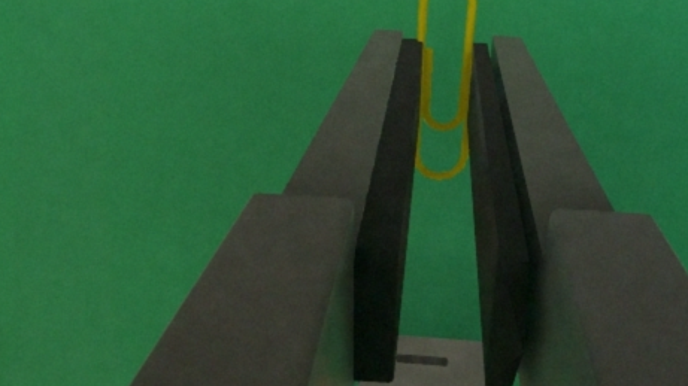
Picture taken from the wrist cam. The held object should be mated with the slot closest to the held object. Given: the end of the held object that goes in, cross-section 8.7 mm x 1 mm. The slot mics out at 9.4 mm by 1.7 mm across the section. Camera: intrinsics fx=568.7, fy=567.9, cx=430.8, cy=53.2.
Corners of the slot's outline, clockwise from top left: [396, 353], [448, 357], [448, 366], [395, 362]
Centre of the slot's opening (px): [422, 359]
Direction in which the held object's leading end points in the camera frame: [-0.06, 0.93, 0.37]

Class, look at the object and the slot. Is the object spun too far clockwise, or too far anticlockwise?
anticlockwise

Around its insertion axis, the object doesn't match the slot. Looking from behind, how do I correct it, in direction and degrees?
Clockwise by 3°

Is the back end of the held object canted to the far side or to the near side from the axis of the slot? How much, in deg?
1° to the far side

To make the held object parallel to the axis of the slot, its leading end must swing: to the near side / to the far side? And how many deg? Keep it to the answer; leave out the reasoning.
1° to the far side
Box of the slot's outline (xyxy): [395, 353, 448, 366]
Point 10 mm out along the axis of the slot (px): [425, 317]

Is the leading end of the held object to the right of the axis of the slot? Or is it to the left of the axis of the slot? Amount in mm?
0.5 mm right

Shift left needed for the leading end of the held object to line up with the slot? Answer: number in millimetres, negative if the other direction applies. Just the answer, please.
+0.5

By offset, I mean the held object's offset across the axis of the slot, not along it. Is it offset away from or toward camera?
Away

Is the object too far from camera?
Yes
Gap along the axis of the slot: 36.6 mm
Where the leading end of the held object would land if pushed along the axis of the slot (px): [425, 350]
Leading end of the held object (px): [438, 180]
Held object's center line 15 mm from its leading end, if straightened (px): [444, 93]
